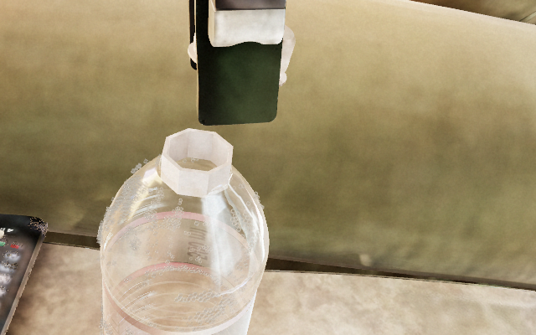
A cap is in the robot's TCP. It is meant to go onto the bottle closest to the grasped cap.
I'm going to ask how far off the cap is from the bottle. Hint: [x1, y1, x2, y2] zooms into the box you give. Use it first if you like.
[120, 20, 350, 250]
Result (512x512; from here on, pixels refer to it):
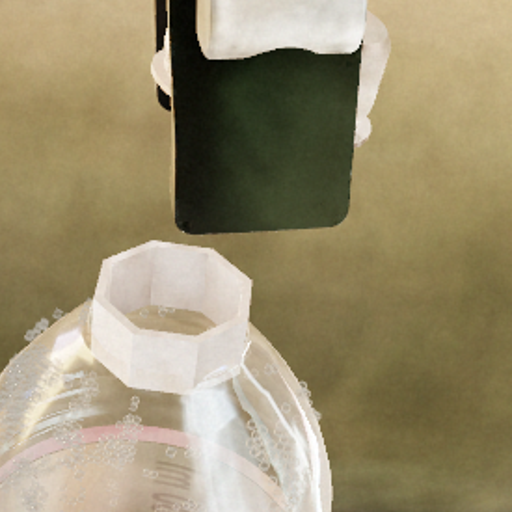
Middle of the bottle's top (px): (175, 289)
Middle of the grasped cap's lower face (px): (260, 100)
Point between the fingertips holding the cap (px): (244, 153)
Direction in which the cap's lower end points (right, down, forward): [-0.31, 0.83, 0.47]
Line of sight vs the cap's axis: 71 degrees
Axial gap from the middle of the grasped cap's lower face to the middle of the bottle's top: 36.0 mm
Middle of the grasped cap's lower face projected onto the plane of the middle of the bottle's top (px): (230, 308)
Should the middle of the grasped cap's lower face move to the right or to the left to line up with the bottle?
Left
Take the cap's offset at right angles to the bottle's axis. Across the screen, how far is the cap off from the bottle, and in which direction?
8.6 mm to the right
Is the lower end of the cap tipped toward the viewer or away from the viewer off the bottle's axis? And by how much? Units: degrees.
10 degrees toward
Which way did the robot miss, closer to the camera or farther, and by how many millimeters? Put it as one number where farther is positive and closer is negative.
-2.8 mm
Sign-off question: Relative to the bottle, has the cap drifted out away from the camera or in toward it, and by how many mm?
In toward the camera, 2.8 mm
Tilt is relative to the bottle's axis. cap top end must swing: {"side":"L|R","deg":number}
{"side":"L","deg":9}
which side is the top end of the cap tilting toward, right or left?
right
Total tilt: 13 degrees
